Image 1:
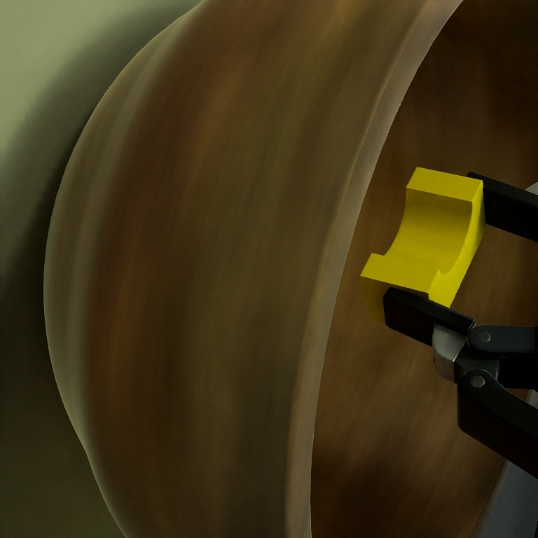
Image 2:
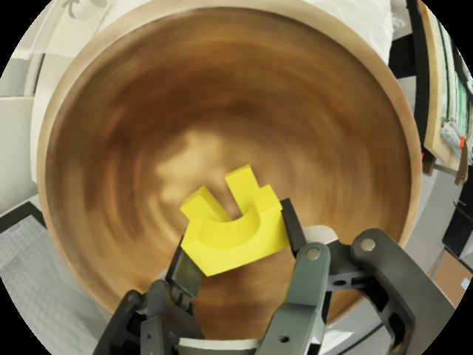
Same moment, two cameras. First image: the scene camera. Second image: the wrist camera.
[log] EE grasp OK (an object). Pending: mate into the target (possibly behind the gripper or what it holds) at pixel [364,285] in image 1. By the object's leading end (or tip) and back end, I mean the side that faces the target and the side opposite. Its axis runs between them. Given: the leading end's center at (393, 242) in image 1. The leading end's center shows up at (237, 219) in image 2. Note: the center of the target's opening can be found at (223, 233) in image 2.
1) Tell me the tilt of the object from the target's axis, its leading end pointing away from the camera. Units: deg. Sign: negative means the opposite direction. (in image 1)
-1
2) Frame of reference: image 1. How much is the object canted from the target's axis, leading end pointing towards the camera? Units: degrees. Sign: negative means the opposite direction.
1
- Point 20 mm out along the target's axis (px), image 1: (408, 296)
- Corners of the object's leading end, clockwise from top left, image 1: (416, 166), (423, 212), (369, 319), (358, 275)
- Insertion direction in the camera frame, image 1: [-0.87, -0.22, 0.44]
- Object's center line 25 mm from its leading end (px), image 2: (238, 242)
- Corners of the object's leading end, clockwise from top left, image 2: (190, 220), (269, 183), (284, 217), (211, 248)
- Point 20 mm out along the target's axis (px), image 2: (221, 250)
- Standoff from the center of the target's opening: 7.2 mm
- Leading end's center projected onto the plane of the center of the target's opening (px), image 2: (237, 214)
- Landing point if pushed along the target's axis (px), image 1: (377, 238)
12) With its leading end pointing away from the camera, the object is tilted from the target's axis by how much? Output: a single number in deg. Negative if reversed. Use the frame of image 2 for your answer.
-1
